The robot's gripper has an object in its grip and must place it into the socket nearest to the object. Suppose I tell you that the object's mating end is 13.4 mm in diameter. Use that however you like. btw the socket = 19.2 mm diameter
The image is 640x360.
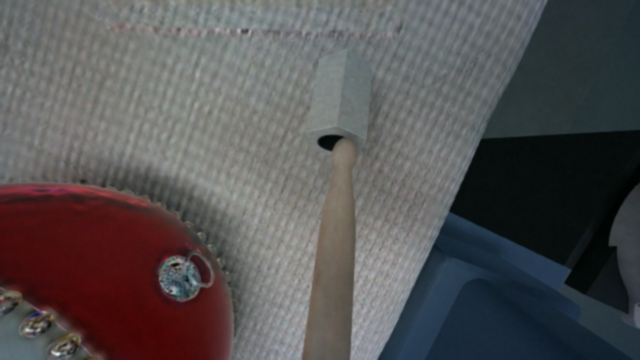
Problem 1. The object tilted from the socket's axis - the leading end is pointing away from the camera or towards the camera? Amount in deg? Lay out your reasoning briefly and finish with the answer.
If it were straight, the object would be seen about 61° from end-on
It's seen about 47° from end-on
Its back end leans 61 - 47 = 14° towards the camera, so its leading end points away from the camera
Answer: Away, 14°
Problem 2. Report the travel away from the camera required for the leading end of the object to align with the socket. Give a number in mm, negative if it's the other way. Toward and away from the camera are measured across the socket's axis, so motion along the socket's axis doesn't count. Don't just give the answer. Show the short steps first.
Leading end at [346, 140], socket at [335, 144]
Gap along the axis ≈ 0.5 mm
Pushed straight in, it lands at [346, 139]
Its miss has a component of 5.8 px towards the camera
Scale that way ≈ 0.89 px/mm
Offset = 5.8 / 0.89 = 6.5 mm
Answer: 6.5
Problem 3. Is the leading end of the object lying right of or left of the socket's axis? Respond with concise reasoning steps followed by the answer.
Leading end at [346, 140], socket at [335, 144]
Gap along the axis ≈ 0.5 mm
Pushed straight in, it lands at [346, 139]
Its miss has a component of 10.4 px right
Scale that way ≈ 1.81 px/mm
Offset = 10.4 / 1.81 = 5.7 mm
Answer: Right
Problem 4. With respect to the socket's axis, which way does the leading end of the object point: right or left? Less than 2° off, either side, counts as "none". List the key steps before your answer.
Leading end at [346, 140]
50 mm back along its center line: [337, 228]
If it were straight, that would be at [335, 234]
The difference has a component of 0.6 px right
At about 2.26 px/mm, that's 0.6 / 2.26 = 0.3 mm
Its back end leans asin(0.3 / 50) = 0° that way
Answer: none
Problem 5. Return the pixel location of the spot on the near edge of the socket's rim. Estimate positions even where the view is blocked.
[335, 135]
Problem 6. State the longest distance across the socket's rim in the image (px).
34 px
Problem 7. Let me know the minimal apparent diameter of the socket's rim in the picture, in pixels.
16 px
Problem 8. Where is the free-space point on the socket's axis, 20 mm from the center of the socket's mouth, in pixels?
[330, 176]
